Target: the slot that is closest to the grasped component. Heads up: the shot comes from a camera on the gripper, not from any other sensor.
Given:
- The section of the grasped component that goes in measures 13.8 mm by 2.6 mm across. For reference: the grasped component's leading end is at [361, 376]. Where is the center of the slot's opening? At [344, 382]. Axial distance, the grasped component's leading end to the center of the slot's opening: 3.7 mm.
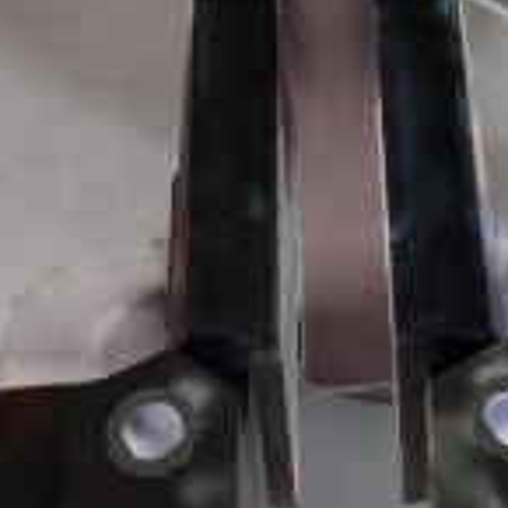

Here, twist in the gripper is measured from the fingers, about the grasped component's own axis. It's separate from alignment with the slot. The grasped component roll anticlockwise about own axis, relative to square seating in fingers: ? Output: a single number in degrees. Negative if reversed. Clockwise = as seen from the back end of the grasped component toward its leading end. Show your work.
Across its leading end, its midline runs from [309, 381] to [413, 372]
Square in the fingers, that would run from [309, 379] to [413, 373]
So it's rolled about 2° anticlockwise
=> 2
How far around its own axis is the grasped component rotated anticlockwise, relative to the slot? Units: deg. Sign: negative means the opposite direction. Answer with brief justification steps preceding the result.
Across its leading end, its midline runs from [309, 381] to [413, 372]
Matched to the slot, that would run from [310, 370] to [413, 382]
So it's rolled about 12° anticlockwise
=> 12
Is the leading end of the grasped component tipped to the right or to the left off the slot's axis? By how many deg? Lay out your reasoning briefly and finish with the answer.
Leading end at [361, 376]
50 mm back along its center line: [344, 213]
If it were straight, that would be at [384, 260]
The difference has a component of 40.5 px to the left
At about 10.04 px/mm, that's 40.5 / 10.04 = 4.0 mm
Its back end leans asin(4.0 / 50) = 5° that way, so its leading end points to the right
=> 5° right
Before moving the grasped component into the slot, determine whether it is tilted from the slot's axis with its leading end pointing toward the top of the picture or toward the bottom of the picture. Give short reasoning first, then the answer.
Leading end at [361, 376]
50 mm back along its center line: [344, 213]
If it were straight, that would be at [384, 260]
The difference has a component of 47.4 px toward the top of the picture
At about 9.71 px/mm, that's 47.4 / 9.71 = 4.9 mm
Its back end leans asin(4.9 / 50) = 6° that way, so its leading end points toward the bottom of the picture
=> down
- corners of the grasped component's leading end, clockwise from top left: [308, 371], [412, 362], [414, 382], [310, 391]
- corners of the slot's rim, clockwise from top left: [287, 358], [407, 375], [403, 407], [282, 390]
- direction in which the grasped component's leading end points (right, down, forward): [0.01, 0.51, 0.86]
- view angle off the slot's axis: 13°
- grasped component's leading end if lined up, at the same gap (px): [346, 376]
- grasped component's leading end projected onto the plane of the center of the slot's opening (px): [360, 383]
